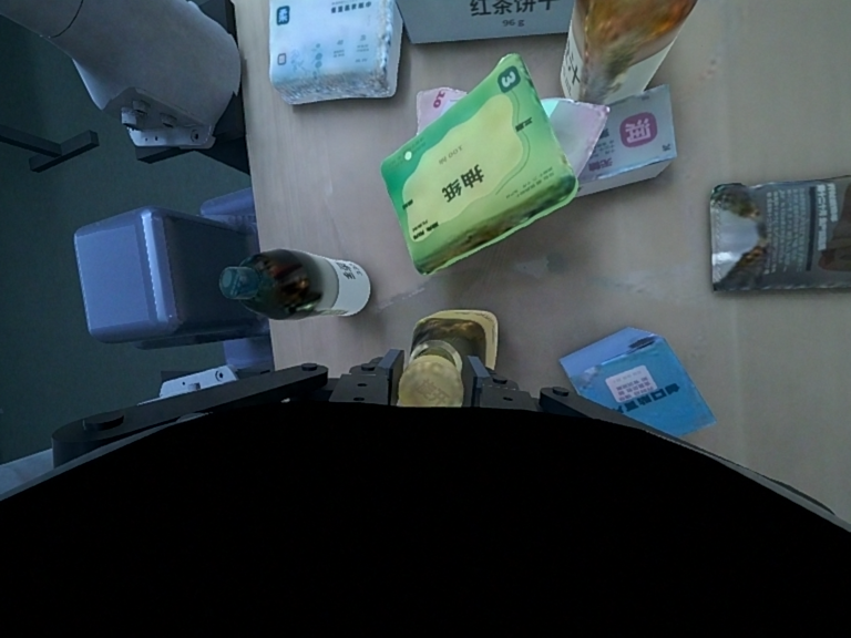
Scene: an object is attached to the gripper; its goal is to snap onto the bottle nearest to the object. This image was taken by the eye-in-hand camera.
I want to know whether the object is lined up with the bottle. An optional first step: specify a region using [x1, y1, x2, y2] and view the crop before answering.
[380, 320, 520, 460]
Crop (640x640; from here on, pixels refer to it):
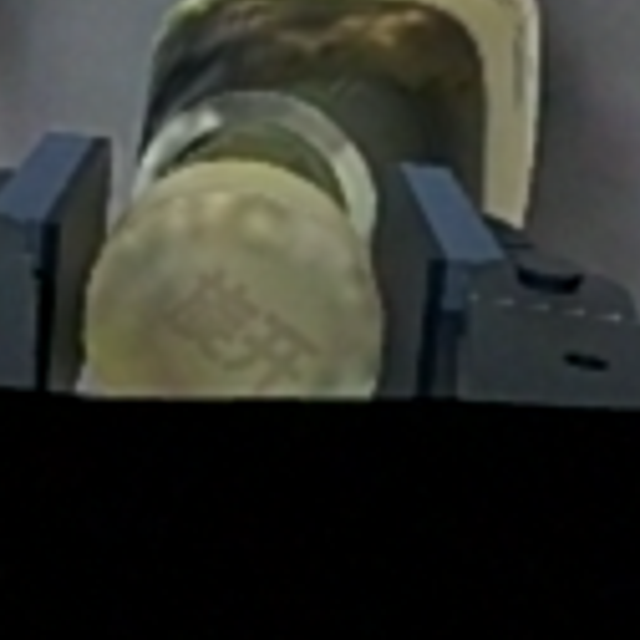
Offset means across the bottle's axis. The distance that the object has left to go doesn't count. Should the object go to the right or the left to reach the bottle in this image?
The left
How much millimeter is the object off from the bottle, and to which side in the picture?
10.0 mm to the right
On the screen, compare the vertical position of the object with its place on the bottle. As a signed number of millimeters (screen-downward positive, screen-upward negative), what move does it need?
+2.9 mm
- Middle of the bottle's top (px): (227, 237)
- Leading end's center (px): (233, 289)
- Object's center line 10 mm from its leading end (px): (229, 323)
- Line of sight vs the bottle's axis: 22 deg
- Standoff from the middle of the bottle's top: 31.8 mm
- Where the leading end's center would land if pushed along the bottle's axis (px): (301, 221)
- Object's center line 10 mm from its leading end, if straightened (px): (205, 317)
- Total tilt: 14 deg
